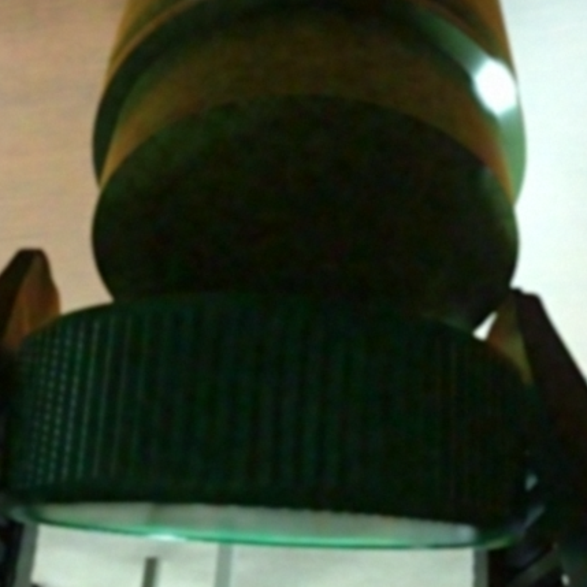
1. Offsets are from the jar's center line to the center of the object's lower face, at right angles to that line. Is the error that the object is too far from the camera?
Yes

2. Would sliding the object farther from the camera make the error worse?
Yes

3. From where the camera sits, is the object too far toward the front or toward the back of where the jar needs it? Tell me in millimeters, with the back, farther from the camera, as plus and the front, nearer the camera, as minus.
+6.9 mm

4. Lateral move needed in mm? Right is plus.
3.7 mm

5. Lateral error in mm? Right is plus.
-3.7 mm

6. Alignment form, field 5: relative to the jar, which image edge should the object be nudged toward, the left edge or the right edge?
Right edge

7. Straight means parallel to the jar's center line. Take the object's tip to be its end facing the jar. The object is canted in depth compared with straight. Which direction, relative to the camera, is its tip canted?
Toward the camera
